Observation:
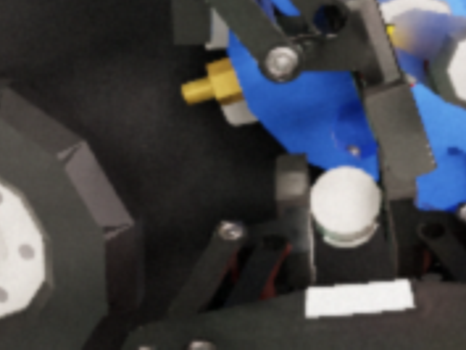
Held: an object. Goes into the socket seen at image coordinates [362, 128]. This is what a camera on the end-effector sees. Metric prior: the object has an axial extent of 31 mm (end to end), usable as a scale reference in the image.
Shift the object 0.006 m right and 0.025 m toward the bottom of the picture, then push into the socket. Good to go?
No. That move goes the wrong way. Swing the object's rear end 3° right and 26° toward the bottom of the picture, pivoting on its leading end. Move the object 0.006 m right and 0.025 m toward the top of the picture. Then slide it straight in.
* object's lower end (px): (346, 218)
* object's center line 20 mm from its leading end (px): (345, 207)
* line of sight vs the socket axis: 11°
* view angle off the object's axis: 9°
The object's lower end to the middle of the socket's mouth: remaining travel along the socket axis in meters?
Can't tell exactly when looking along the axis: probably 0.007 to 0.033 m. A look from the side would help.
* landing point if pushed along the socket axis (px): (342, 203)
